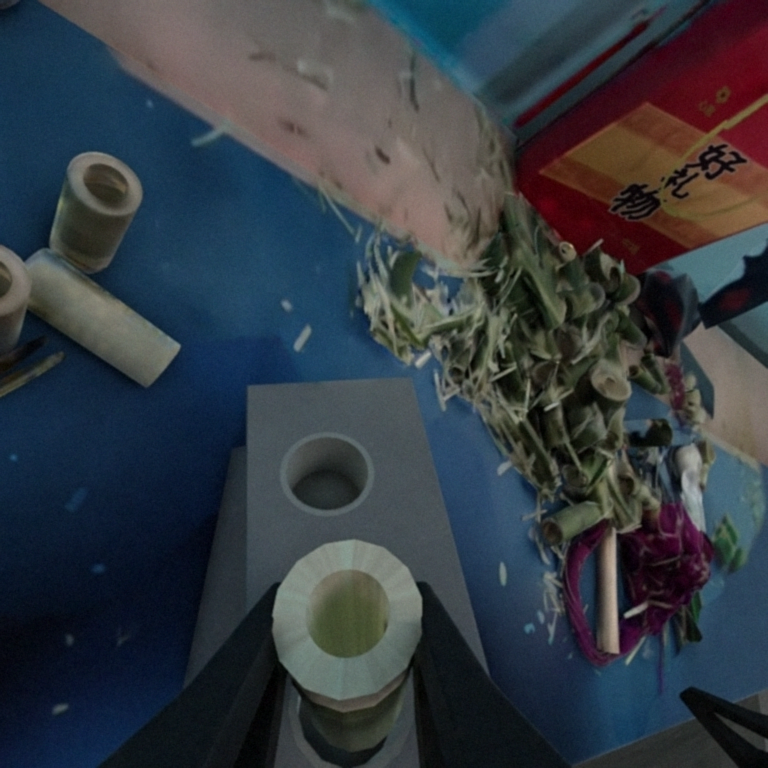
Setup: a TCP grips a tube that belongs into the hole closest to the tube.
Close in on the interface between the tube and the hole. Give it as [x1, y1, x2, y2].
[200, 498, 470, 768]
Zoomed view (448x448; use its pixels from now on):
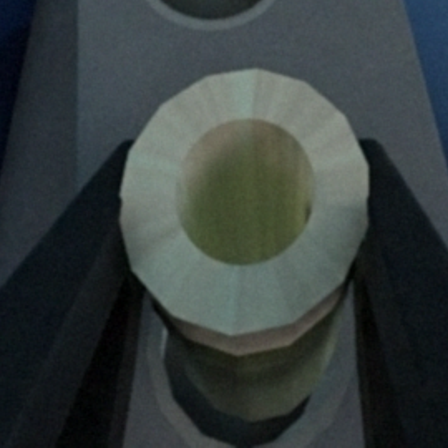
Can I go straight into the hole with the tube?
No. Tilt the tube's back end 6° right and 5° toward the bottom of the picture, pivoting on its leading end. Then push it straight in.
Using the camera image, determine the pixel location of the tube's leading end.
[258, 323]
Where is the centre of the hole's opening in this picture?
[253, 333]
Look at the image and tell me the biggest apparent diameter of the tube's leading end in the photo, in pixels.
185 px
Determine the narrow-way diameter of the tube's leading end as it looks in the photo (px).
154 px
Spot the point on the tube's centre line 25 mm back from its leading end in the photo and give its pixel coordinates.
[253, 283]
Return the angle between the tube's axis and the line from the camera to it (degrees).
11°
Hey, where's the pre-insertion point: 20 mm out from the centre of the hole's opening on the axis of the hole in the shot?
[262, 317]
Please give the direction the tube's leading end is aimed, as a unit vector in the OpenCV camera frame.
[-0.02, 0.69, 0.72]
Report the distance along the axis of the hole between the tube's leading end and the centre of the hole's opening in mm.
Hard to tell from nearly end-on: roughly 0 to 17 mm. A side view would help.
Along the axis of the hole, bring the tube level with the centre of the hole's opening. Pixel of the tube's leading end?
[253, 330]
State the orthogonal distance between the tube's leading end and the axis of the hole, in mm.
0.4 mm
